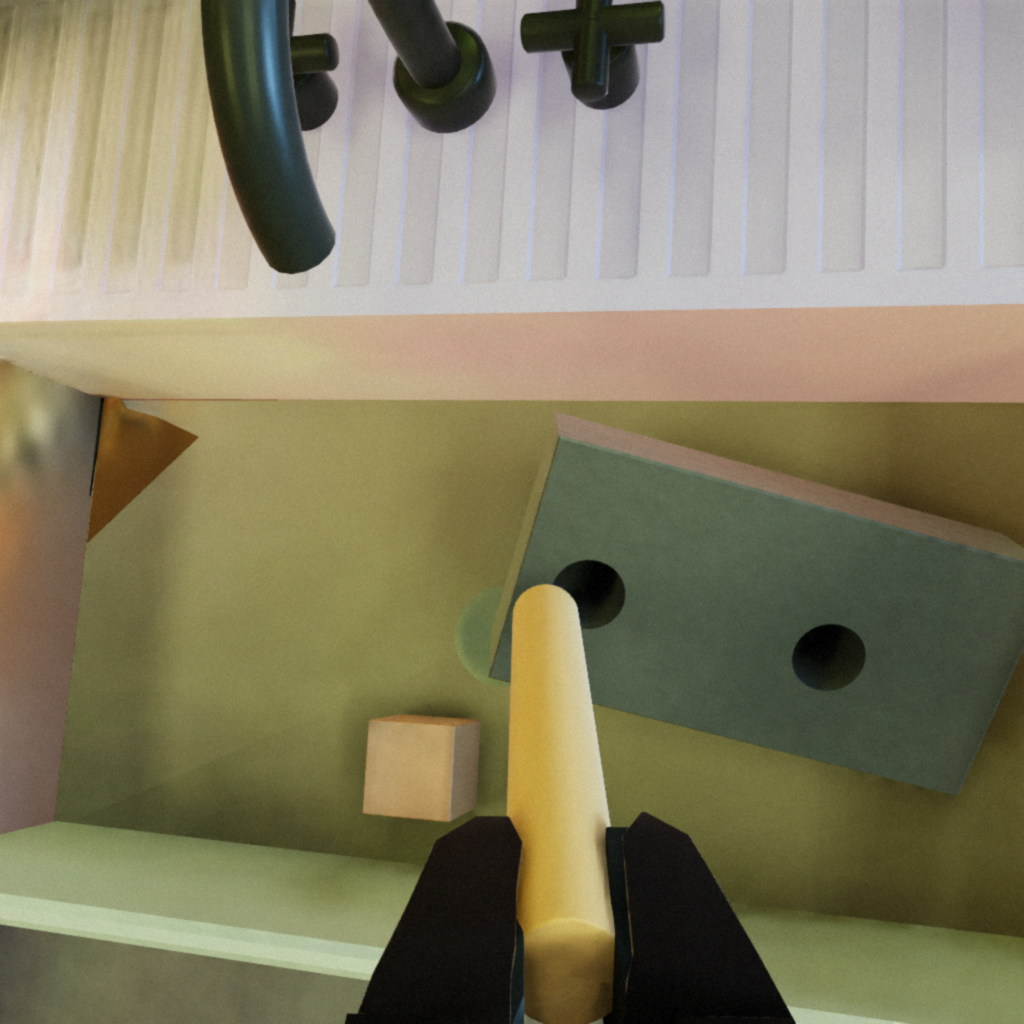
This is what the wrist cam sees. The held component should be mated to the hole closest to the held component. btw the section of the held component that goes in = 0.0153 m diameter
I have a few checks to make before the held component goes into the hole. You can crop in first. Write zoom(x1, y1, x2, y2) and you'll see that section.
zoom(410, 480, 700, 770)
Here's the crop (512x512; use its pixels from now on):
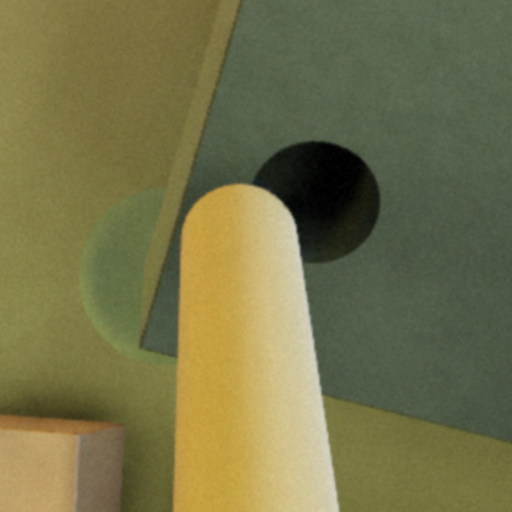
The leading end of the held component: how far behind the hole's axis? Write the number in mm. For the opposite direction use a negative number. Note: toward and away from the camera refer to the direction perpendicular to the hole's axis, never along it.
-3.4
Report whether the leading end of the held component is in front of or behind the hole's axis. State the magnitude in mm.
3.4 mm in front
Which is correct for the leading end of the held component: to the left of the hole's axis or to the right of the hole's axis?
left
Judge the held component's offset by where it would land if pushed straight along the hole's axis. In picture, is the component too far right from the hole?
No
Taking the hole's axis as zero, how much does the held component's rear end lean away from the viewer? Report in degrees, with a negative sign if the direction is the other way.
-1
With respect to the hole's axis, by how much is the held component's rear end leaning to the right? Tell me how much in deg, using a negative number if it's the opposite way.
1
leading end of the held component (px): (239, 237)
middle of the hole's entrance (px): (314, 202)
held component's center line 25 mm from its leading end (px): (246, 314)
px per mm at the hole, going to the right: 7.2
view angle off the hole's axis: 21°
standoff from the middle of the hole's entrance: 18.2 mm
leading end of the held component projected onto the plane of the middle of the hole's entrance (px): (236, 188)
